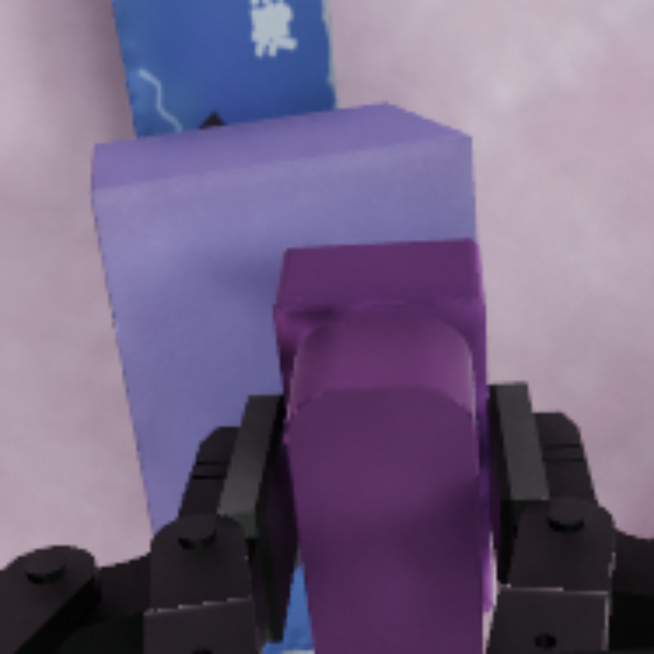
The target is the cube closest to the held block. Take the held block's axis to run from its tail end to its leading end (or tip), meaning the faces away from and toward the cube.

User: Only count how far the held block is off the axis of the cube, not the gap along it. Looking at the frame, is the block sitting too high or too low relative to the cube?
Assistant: Too low
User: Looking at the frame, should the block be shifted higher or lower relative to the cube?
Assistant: Higher
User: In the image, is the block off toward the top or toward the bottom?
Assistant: Bottom
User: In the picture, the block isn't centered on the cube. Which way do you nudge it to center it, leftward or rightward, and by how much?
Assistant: Leftward, 9.1 mm
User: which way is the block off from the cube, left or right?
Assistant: right
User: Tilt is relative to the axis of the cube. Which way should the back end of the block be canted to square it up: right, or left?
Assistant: It should be canted right.
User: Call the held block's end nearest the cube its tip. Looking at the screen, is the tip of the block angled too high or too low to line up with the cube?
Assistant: Too high
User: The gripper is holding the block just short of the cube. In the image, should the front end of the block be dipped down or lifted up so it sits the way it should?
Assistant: down
